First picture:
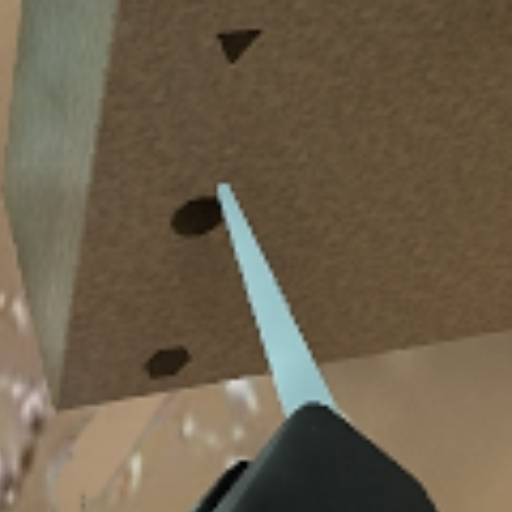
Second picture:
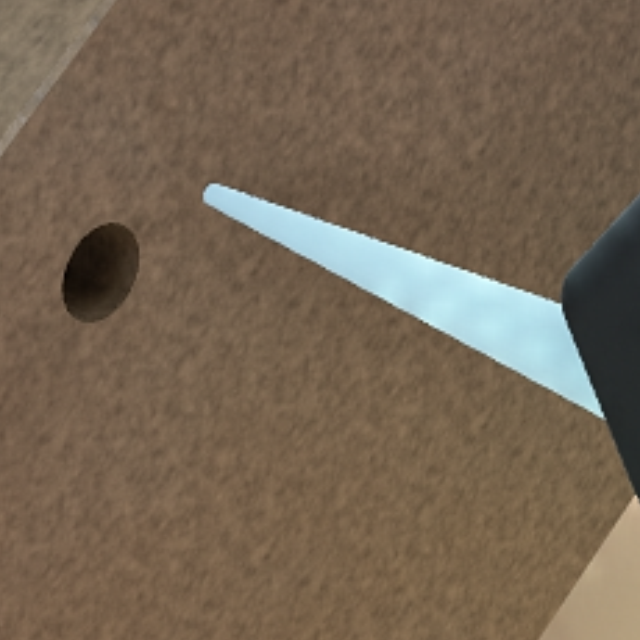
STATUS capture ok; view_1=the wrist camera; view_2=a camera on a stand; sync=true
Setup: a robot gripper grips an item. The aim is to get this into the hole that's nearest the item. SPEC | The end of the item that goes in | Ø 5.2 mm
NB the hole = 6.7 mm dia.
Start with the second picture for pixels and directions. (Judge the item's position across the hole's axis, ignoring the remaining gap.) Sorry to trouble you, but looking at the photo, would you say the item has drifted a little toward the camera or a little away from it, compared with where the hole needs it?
away
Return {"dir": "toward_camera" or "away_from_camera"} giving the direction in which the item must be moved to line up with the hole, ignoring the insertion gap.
{"dir": "toward_camera"}
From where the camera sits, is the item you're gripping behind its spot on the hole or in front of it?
Behind
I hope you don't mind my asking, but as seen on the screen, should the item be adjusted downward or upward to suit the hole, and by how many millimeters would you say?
Downward, 7 mm
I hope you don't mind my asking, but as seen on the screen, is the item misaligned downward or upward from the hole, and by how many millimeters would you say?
Upward, 7 mm
